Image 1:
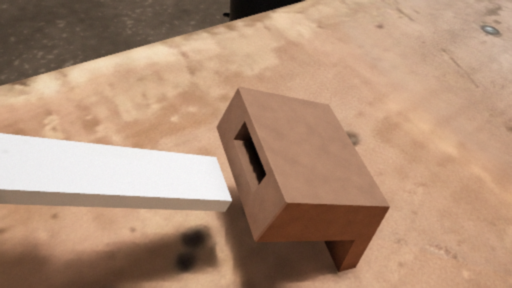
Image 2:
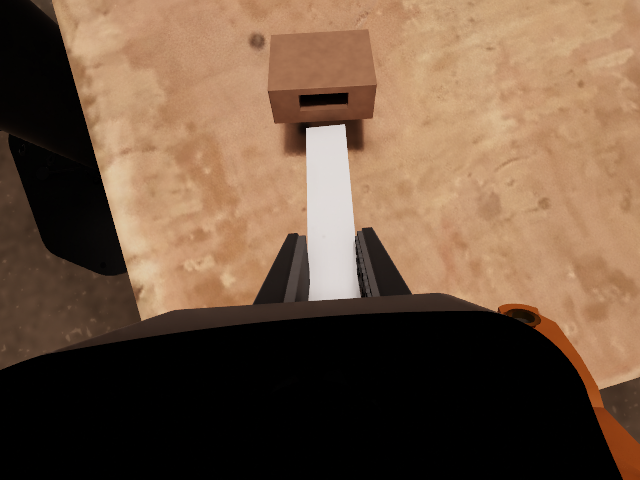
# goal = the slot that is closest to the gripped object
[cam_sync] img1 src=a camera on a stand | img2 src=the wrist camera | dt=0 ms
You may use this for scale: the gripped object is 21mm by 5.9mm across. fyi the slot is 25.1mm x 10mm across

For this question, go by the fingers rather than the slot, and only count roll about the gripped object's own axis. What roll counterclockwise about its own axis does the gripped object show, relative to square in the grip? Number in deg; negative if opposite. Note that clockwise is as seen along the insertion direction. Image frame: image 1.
1
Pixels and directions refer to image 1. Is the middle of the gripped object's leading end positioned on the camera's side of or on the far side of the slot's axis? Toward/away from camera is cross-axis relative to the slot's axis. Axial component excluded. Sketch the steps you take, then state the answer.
Image 1: leading end at (220, 183), slot at (248, 155)
Image 2: leading end at (325, 130), slot at (323, 102)
Let g be the gap along the axis, d the offset away from image 1's camera, and s the offset downward in image 1
s ≈ 10.5 mm
In image 1 it looks 9.1 mm out along the axis: 0.86 g + 0.51 d - 0.02 s = 9.1
In image 2 it looks 0.4 mm across the axis (right is positive): -0.68 d + 0.73 s = 0.4
Solving: g = 4.5 mm, d = 10.7 mm
Final answer: Far side
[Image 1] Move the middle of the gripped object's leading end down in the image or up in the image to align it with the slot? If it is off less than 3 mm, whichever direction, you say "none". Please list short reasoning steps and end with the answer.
Leading end at (220, 183), slot at (248, 155)
Gap along the axis ≈ 4.5 mm
Pushed straight in, it lands at (231, 184)
Its miss has a component of 29.6 px down in the image
Scale that way ≈ 2.81 px/mm
Offset = 29.6 / 2.81 = 10.5 mm
Final answer: Up
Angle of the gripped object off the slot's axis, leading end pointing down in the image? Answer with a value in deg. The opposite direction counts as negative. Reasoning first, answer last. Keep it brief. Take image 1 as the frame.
Leading end at (220, 183)
50 mm back along its center line: (72, 172)
If it were straight, that would be at (71, 174)
The difference has a component of 1.9 px up in the image
At about 3.37 px/mm, that's 1.9 / 3.37 = 0.6 mm
Its tail end leans asin(0.6 / 50) = 1° that way, so its leading end points down in the image
Final answer: 1
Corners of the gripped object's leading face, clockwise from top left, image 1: (216, 157), (232, 200), (225, 211), (210, 168)
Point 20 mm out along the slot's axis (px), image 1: (195, 150)
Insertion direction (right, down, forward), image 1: [0.85, 0.10, 0.52]
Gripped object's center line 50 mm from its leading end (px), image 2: (329, 206)
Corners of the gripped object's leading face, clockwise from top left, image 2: (306, 128), (345, 124), (345, 132), (307, 136)
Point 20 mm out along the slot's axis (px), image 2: (325, 130)
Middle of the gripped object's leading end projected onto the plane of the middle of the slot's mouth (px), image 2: (325, 124)
